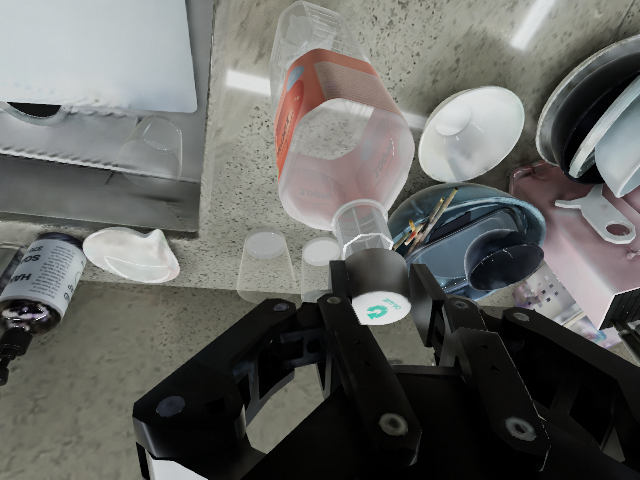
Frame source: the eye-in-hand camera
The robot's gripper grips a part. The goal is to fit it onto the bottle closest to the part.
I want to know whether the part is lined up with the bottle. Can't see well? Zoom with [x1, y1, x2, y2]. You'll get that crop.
[300, 210, 420, 330]
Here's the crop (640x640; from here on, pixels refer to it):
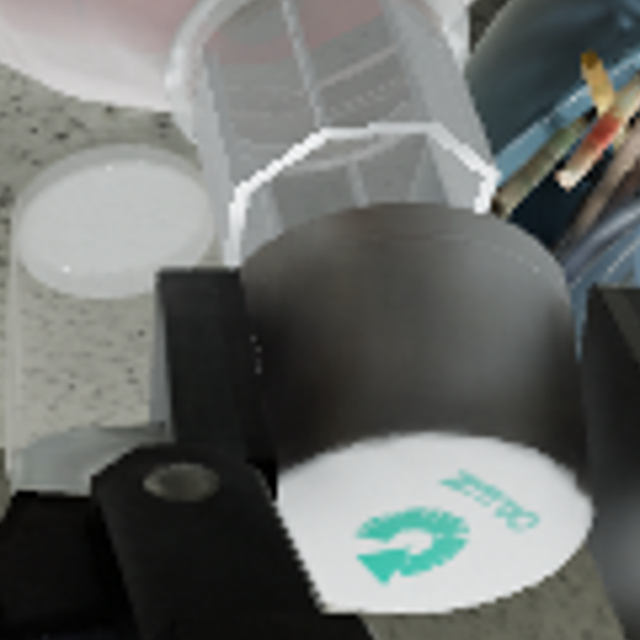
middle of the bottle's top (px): [359, 218]
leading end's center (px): [390, 314]
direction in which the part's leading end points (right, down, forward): [0.02, -0.74, 0.67]
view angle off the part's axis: 53 deg
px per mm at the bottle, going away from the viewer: 6.5
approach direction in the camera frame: [-0.13, -0.72, 0.68]
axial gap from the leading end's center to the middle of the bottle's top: 11.9 mm
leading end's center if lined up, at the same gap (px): [387, 312]
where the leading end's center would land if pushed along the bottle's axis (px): [362, 220]
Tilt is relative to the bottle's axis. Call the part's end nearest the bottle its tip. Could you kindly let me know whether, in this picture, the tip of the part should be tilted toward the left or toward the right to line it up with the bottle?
The tip should be tilted toward the left.
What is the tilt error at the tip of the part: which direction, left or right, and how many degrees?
Right, 9°
